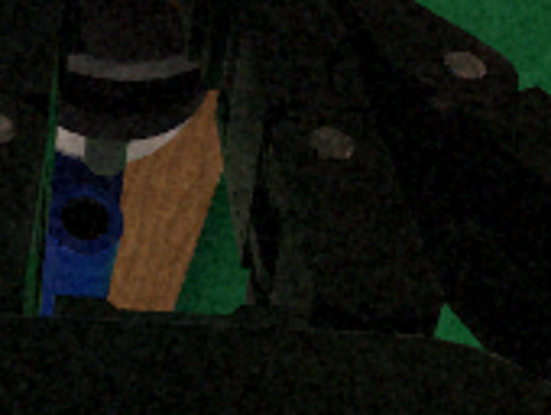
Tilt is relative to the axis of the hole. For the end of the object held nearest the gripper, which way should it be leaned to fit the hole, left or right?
right
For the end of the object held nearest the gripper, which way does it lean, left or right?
left
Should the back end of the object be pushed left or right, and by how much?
Right, 5.6°
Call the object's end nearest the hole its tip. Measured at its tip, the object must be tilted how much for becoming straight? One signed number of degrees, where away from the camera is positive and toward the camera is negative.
+3.7°
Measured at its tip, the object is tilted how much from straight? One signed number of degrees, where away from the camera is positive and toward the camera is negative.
-3.7°
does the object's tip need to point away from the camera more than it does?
yes
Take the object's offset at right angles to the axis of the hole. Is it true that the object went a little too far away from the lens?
No
